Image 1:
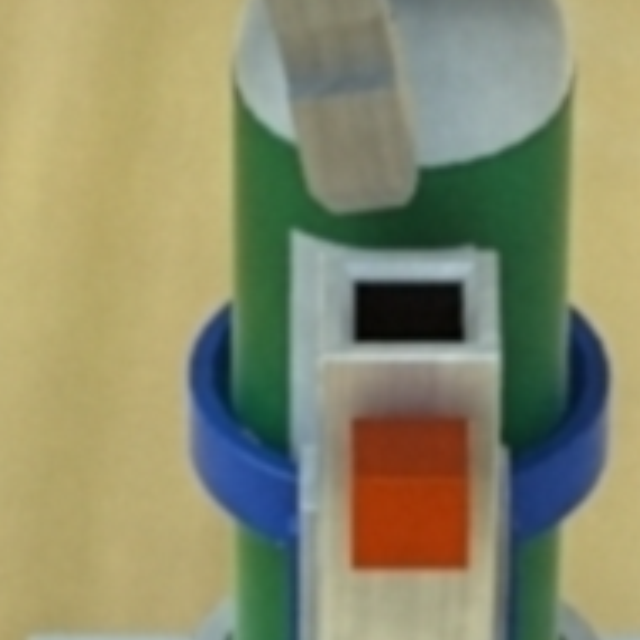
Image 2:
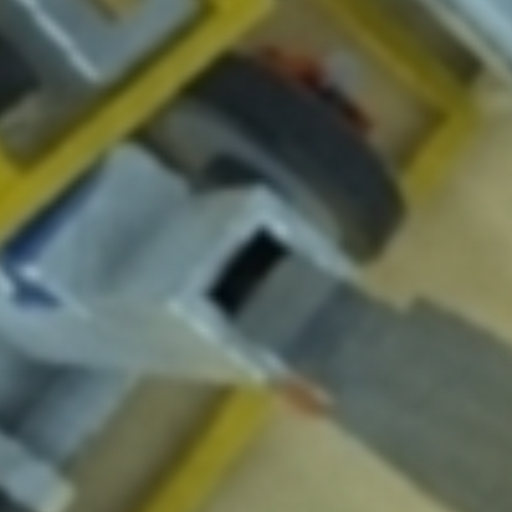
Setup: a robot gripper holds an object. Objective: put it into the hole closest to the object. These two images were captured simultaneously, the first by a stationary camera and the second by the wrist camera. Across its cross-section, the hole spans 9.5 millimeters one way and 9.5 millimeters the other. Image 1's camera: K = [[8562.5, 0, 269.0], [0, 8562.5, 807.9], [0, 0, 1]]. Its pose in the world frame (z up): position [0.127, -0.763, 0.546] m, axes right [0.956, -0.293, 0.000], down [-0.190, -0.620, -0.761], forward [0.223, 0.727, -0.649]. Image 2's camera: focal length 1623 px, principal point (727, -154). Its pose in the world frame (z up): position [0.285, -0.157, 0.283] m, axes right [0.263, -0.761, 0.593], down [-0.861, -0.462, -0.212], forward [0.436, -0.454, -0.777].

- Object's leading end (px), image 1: (369, 184)
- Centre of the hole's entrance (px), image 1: (409, 302)
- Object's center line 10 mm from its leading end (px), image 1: (350, 99)
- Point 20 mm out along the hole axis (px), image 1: (411, 108)
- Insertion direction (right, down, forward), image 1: [0.00, 0.76, 0.65]
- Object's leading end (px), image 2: (280, 306)
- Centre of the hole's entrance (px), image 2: (269, 286)
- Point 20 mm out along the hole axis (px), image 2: (347, 285)
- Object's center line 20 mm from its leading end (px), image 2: (365, 360)
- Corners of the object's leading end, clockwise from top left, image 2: (280, 253), (330, 297), (280, 358), (228, 315)
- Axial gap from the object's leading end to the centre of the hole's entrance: 11.3 mm
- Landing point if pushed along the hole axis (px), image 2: (239, 305)
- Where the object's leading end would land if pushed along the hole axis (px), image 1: (368, 293)
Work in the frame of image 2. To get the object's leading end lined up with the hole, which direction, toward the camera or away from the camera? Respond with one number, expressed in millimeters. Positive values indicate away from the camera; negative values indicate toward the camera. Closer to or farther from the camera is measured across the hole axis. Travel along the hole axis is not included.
3.0
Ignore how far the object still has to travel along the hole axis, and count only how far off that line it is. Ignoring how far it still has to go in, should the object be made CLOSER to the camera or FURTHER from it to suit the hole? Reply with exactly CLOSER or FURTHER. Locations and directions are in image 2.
FURTHER
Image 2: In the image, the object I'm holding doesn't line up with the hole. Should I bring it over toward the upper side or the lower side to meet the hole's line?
upper
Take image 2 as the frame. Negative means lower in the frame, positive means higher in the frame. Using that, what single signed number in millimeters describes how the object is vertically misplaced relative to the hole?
-2.0 mm
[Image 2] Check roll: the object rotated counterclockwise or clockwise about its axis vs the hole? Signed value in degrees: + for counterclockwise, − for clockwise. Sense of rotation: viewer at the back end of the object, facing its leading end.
0
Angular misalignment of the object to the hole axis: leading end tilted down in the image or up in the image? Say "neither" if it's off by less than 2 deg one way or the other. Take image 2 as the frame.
Up
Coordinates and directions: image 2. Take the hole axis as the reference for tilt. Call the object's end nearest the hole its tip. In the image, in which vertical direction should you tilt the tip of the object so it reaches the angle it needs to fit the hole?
Down
